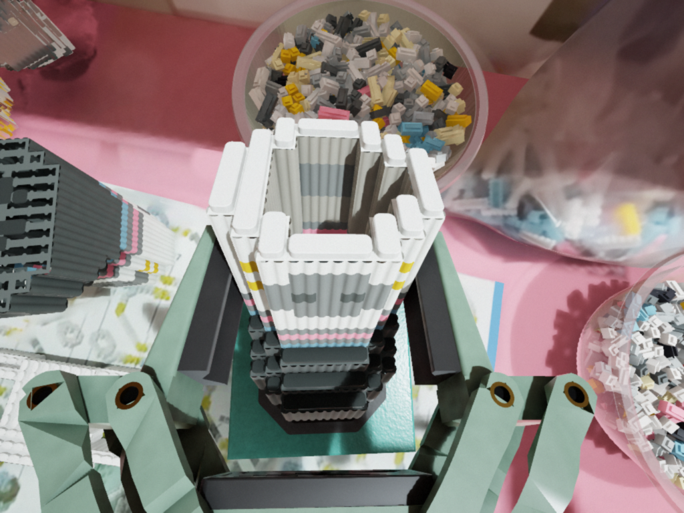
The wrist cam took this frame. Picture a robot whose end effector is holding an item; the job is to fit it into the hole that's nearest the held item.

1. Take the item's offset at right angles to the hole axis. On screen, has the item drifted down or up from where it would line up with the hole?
Up

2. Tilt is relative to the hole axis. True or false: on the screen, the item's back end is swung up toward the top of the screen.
True

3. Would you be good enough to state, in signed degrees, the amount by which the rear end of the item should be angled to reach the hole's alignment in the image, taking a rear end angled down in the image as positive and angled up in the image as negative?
+22°

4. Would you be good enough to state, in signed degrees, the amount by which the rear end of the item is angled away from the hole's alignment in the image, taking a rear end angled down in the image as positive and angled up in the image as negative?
-22°
